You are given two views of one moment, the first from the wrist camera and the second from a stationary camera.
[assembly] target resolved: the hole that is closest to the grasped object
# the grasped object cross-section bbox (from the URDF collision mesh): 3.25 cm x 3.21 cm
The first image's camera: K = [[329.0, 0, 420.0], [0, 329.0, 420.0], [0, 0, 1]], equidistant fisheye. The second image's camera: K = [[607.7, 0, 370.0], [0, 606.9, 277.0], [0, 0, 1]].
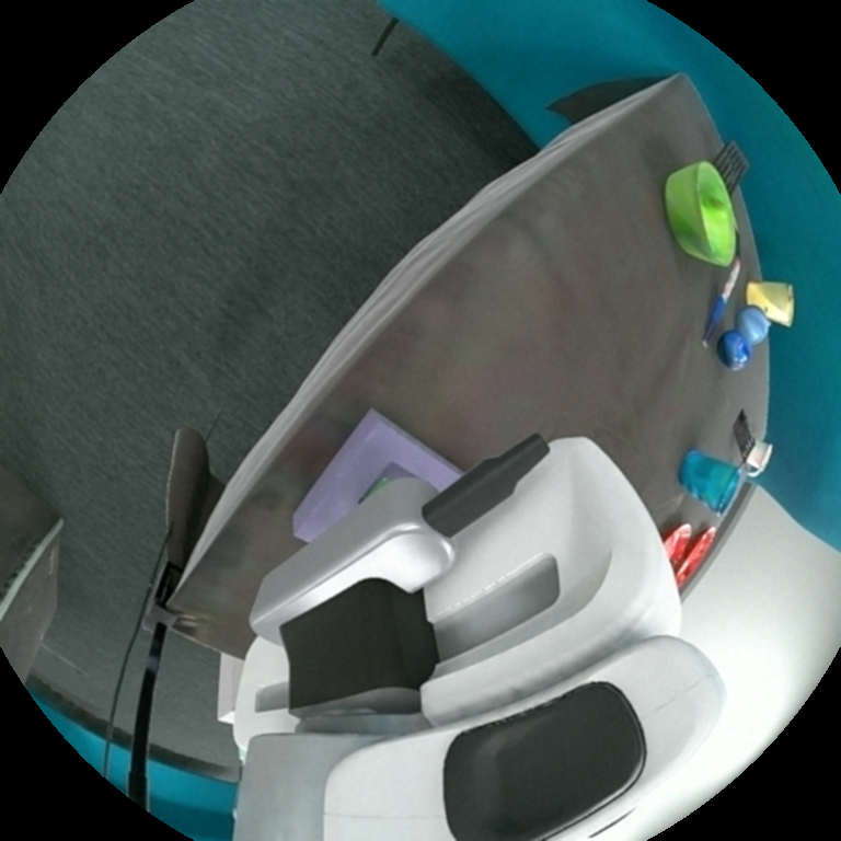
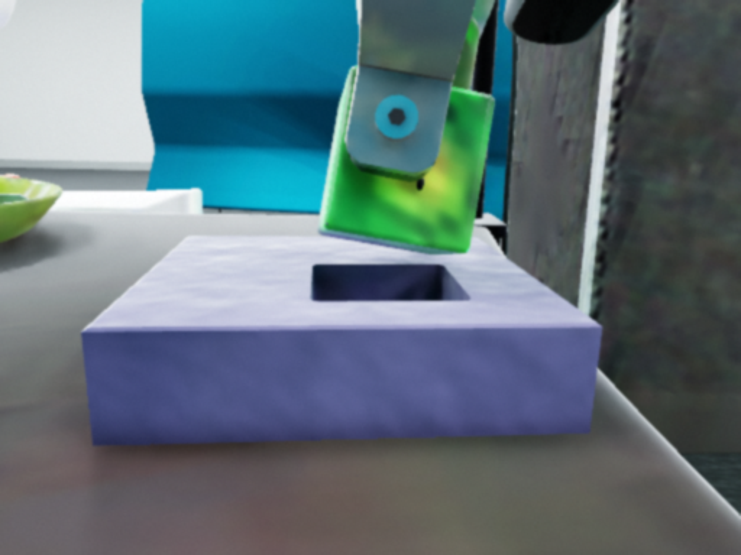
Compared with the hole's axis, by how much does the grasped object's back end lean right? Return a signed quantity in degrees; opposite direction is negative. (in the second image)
+8

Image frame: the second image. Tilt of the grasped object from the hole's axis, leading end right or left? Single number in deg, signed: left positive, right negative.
+8

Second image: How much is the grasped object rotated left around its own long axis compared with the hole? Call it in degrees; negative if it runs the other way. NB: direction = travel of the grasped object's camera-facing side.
-2

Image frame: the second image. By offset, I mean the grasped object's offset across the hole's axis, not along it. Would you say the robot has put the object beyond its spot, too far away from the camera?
Yes

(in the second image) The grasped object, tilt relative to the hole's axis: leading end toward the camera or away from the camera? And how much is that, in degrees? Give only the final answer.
Toward, 14°

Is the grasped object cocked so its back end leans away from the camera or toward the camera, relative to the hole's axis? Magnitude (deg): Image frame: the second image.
Away, 14°
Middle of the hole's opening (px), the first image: (395, 494)
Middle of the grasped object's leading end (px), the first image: (390, 508)
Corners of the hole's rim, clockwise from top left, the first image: (390, 459), (432, 485), (399, 524), (356, 503)
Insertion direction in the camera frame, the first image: [-0.33, -0.32, 0.89]
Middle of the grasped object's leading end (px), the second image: (386, 244)
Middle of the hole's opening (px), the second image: (384, 280)
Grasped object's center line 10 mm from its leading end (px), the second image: (393, 202)
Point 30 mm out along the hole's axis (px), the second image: (388, 146)
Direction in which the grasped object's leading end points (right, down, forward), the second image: [-0.17, 0.99, 0.00]
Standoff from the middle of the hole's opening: 7 mm
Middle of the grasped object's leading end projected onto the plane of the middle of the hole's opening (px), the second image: (385, 273)
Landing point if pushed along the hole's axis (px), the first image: (387, 502)

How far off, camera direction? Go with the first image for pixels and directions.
2 mm too far from the camera.

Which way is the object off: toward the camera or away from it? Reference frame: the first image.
Away from the camera, 2 mm.

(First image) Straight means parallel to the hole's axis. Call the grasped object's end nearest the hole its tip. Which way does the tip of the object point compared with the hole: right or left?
Right
